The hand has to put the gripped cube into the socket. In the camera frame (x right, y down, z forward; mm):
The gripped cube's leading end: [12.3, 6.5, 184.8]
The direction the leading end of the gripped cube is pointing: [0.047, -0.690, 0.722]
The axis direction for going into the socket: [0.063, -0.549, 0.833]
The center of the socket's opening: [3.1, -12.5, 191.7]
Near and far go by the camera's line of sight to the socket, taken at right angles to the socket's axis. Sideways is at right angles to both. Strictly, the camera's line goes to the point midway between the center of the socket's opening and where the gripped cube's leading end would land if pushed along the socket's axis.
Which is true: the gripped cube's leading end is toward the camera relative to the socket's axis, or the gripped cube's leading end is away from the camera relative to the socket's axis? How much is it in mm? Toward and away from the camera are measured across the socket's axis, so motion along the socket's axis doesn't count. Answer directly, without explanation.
11.8 mm away
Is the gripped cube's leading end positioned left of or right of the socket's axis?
Right
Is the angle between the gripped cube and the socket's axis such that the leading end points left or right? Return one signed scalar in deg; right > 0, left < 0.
-1
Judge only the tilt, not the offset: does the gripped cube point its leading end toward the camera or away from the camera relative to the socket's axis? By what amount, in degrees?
10° toward
